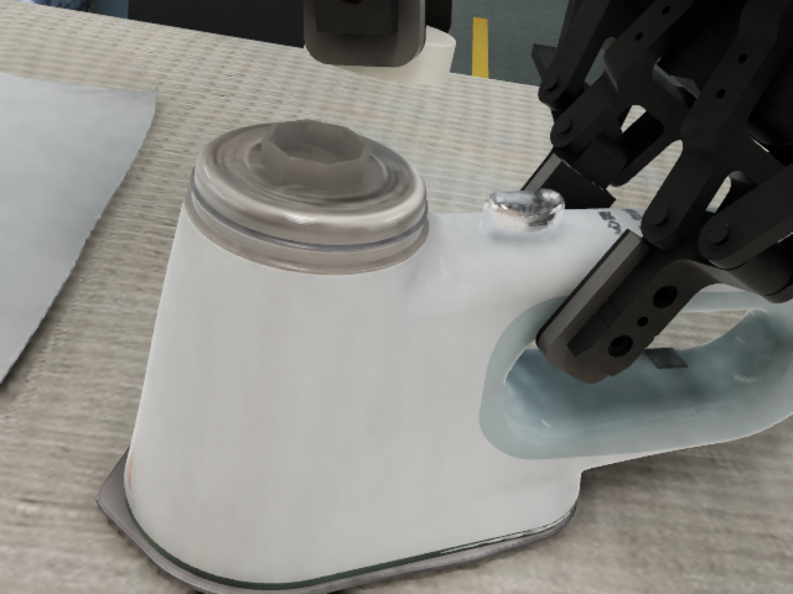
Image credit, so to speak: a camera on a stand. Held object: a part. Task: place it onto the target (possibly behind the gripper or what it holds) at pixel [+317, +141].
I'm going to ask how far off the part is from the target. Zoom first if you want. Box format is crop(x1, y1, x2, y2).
crop(200, 0, 560, 360)
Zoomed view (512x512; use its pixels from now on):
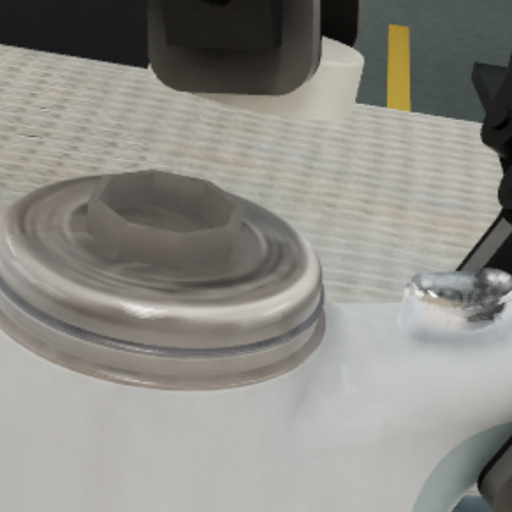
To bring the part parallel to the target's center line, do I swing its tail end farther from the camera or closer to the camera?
Closer
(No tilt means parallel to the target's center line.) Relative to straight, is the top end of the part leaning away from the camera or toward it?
It leans 9 degrees away from the camera.
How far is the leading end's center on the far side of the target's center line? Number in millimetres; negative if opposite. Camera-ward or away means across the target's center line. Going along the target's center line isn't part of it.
-6.9
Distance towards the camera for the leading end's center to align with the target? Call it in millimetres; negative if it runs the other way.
-6.9
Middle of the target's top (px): (167, 201)
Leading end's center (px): (250, 90)
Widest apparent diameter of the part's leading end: 208 px
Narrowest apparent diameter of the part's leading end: 37 px
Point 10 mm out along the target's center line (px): (176, 142)
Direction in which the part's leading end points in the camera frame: [-0.21, 0.90, 0.37]
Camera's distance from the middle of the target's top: 23.6 cm
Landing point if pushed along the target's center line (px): (228, 230)
